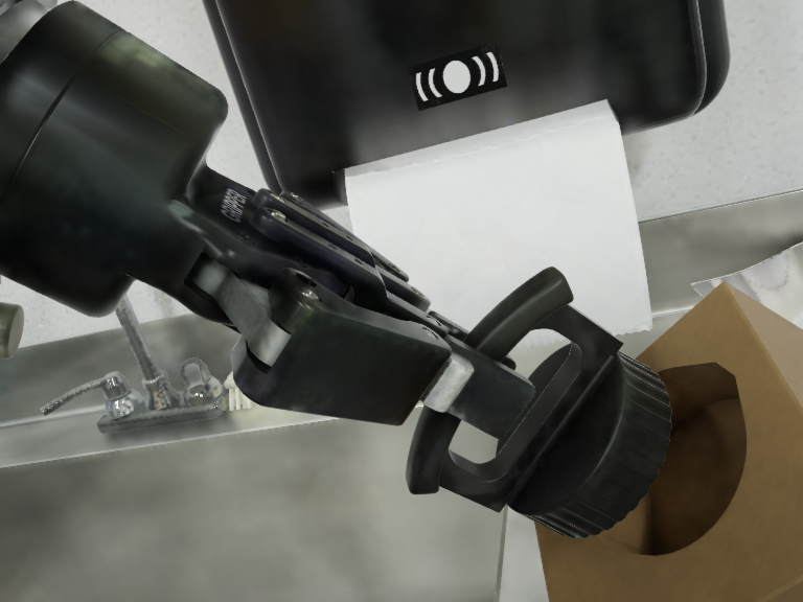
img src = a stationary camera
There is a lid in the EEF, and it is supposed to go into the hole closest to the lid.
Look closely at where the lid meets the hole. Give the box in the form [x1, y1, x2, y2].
[433, 232, 803, 602]
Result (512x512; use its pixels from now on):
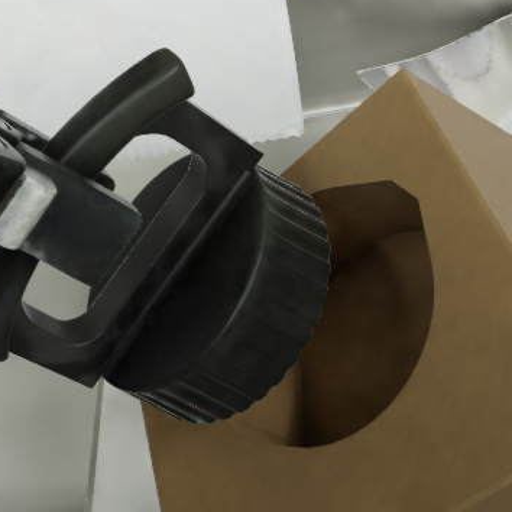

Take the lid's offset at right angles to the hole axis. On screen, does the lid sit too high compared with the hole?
No

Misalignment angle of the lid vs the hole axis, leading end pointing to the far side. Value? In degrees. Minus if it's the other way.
-3

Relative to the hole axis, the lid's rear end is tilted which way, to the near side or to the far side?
Far side

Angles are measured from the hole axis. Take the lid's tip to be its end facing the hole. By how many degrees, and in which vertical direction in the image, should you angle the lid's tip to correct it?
3° up

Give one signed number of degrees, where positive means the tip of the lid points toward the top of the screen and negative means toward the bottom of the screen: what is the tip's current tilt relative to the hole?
-3

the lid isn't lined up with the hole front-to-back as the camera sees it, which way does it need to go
forward, toward the camera

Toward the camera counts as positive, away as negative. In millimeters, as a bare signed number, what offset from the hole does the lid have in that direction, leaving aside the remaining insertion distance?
-7.0

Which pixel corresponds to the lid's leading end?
(229, 297)

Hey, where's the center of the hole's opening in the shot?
(315, 311)

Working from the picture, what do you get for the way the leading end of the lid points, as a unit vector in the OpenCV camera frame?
[0.83, 0.47, 0.30]

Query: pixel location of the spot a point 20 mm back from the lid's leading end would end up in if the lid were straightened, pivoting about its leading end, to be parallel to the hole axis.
(171, 270)

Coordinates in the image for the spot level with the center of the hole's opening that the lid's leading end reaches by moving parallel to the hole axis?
(288, 324)

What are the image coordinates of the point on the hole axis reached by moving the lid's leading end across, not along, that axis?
(255, 282)
